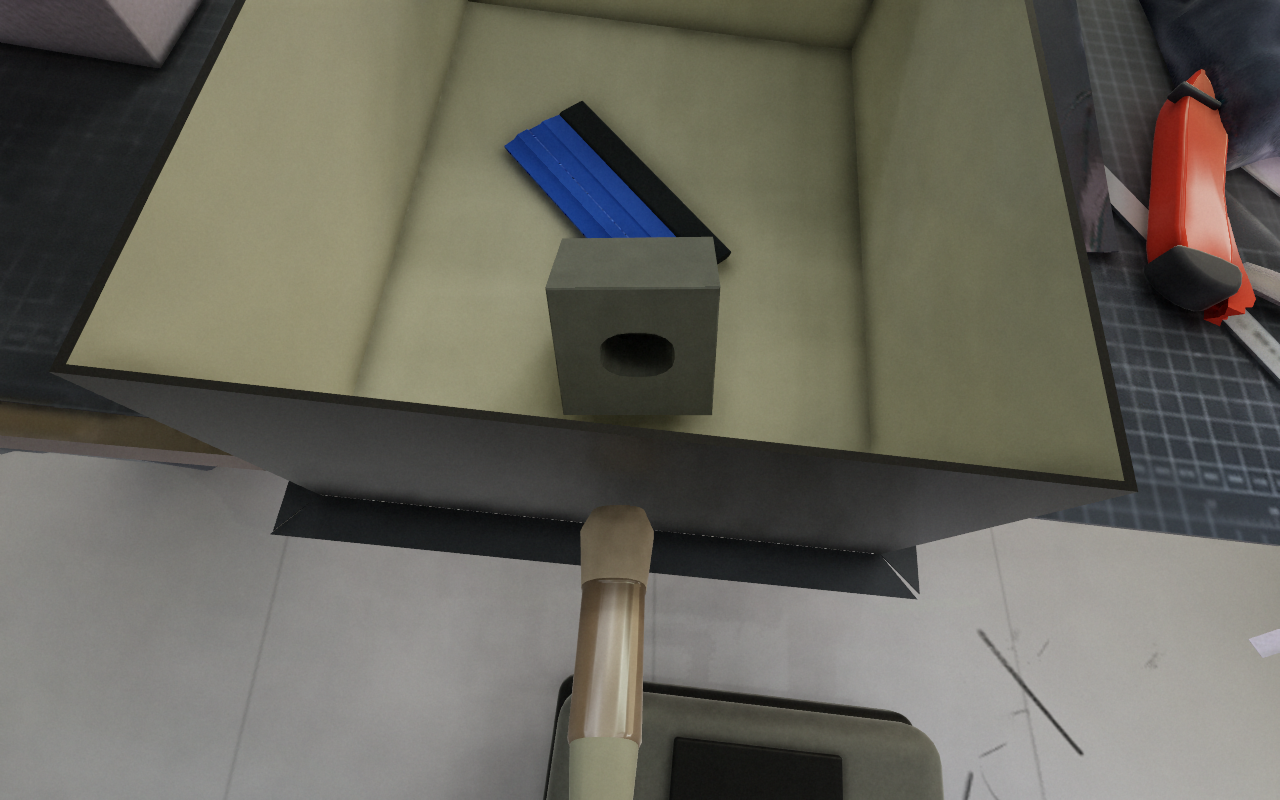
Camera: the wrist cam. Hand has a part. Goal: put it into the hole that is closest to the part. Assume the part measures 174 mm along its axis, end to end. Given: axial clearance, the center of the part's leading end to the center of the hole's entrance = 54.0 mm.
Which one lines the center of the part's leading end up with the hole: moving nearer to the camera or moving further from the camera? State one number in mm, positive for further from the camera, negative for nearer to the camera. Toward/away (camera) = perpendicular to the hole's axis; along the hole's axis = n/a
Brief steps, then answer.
Leading end at x=618, y=513, hole at x=637, y=355
Gap along the axis ≈ 54.0 mm
Pushed straight in, it lands at x=630, y=372
Its miss has a component of 17.7 px further from the camera
Scale that way ≈ 2.76 px/mm
Offset = 17.7 / 2.76 = 6.4 mm
So: -6.4
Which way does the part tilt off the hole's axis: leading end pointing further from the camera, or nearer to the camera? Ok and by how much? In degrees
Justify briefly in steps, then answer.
If it were straight, the part would be seen about 50° from end-on
It's seen about 49° from end-on
Its back end leans 50 - 49 = 1° nearer to the camera, so its leading end points further from the camera
So: further, 1°
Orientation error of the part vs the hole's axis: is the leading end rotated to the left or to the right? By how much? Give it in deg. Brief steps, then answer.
Leading end at x=618, y=513
50 mm back along its center line: x=603, y=754
If it were straight, that would be at x=598, y=755
The difference has a component of 5.2 px to the right
At about 6.26 px/mm, that's 5.2 / 6.26 = 0.8 mm
Its back end leans asin(0.8 / 50) = 1° that way, so its leading end points to the left
So: left, 1°
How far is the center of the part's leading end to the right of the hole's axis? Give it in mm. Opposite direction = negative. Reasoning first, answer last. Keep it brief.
Leading end at x=618, y=513, hole at x=637, y=355
Gap along the axis ≈ 54.0 mm
Pushed straight in, it lands at x=630, y=372
Its miss has a component of 5.5 px to the left
Scale that way ≈ 3.38 px/mm
Offset = 5.5 / 3.38 = 1.6 mm
So: -1.6
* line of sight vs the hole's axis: 35°
